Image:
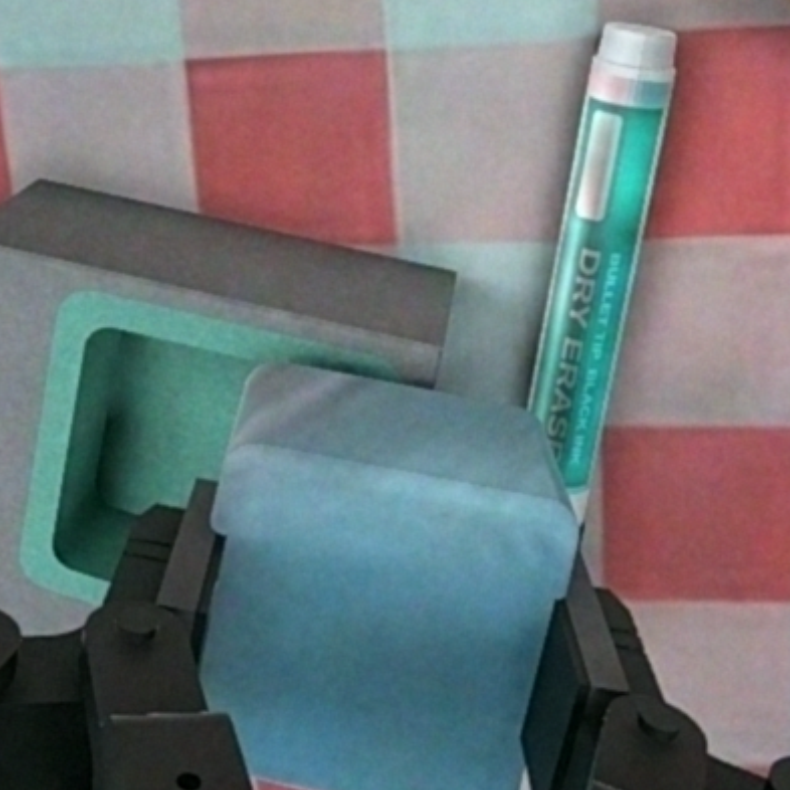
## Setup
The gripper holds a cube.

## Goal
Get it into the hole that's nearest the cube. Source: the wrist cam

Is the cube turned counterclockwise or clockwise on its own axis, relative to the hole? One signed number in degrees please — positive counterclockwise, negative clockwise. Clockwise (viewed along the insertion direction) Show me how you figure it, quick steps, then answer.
Across its leading end, its midline runs from (221, 493) to (515, 549)
Matched to the hole, that would run from (221, 494) to (515, 549)
So it's rolled about 0°
Answer: 0
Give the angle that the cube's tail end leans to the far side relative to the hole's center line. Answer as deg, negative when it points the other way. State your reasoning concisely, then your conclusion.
Leading end at (368, 521)
30 mm back along its center line: (368, 615)
If it were straight, that would be at (343, 625)
The difference has a component of 17.6 px to the near side
At about 5.76 px/mm, that's 17.6 / 5.76 = 3.1 mm
Its tail end leans asin(3.1 / 30) = 6° that way, so its leading end points to the far side
Answer: -6
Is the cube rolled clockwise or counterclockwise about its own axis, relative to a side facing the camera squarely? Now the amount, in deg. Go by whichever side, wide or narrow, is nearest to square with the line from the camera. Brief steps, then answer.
Across its leading end, its midline runs from (221, 493) to (515, 549)
Square to the camera, that would run from (219, 520) to (519, 522)
So it's rolled about 11° clockwise
Answer: Clockwise, 11 deg
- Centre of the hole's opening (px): (203, 487)
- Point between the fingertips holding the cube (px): (375, 582)
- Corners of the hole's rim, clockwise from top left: (81, 319), (373, 388), (320, 645), (47, 576)
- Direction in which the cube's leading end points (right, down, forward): [0.02, -0.20, 0.98]
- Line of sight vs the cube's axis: 27 deg
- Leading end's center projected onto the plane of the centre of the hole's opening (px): (374, 500)
